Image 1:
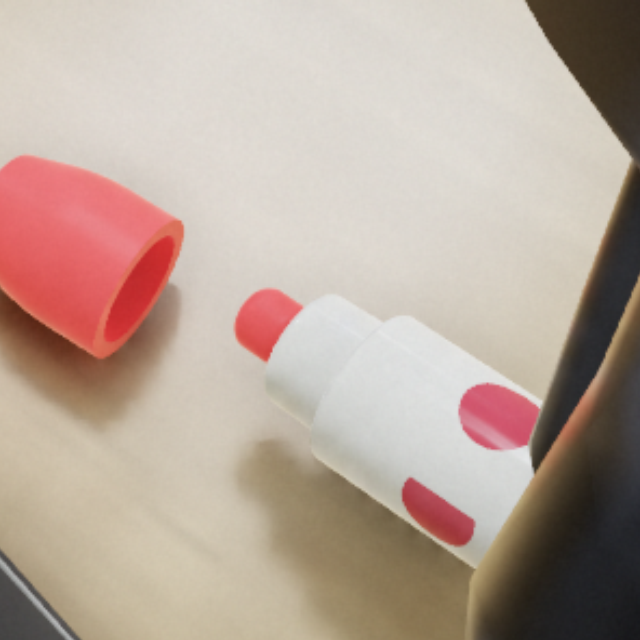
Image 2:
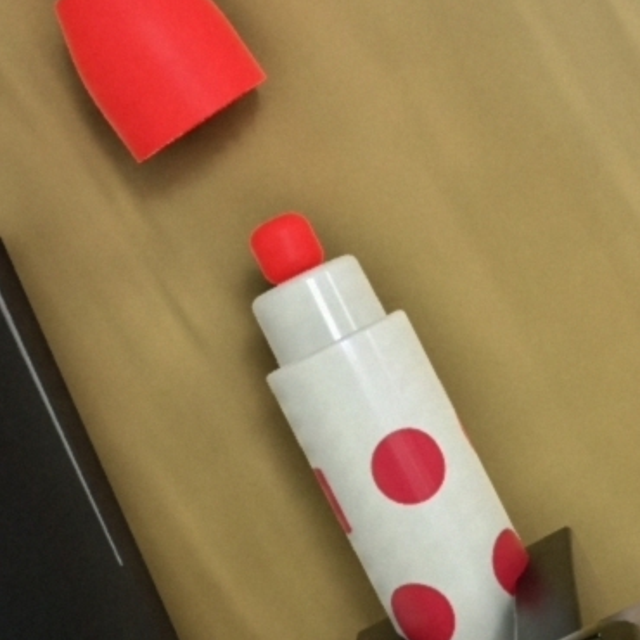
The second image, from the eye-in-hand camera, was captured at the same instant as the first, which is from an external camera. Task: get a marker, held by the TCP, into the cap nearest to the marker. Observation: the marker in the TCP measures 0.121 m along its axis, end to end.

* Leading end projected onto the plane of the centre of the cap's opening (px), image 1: (143, 246)
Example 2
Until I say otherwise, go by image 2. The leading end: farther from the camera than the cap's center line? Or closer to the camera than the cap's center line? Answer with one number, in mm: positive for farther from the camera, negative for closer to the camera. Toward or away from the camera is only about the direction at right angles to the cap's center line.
-8.5
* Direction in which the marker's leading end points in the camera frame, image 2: [-0.44, -0.89, -0.08]
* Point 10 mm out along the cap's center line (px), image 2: (255, 193)
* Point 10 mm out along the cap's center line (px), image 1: (216, 337)
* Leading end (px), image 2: (272, 220)
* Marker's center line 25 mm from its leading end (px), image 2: (375, 422)
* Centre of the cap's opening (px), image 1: (139, 289)
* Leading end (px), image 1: (248, 310)
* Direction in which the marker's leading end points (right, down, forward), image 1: [-0.75, -0.54, 0.37]
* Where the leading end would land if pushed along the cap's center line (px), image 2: (201, 120)
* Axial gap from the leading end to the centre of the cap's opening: 13.0 mm
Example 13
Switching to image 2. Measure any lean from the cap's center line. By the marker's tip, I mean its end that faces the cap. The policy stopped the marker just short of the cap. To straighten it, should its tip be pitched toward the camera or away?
Its tip should be pitched toward the camera.
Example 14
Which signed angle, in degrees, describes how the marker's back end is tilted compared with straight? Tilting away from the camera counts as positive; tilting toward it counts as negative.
-9.7°
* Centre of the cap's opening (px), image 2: (203, 119)
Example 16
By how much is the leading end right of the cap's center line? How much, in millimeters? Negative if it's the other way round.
-0.2
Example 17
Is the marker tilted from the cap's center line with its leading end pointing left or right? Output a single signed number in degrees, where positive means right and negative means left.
+8.2
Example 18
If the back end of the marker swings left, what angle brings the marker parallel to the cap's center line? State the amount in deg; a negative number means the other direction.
-8.2
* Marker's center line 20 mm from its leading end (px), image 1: (401, 412)
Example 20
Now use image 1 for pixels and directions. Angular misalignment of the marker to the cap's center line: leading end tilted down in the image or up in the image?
Up
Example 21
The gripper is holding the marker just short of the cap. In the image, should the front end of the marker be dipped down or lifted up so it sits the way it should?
down
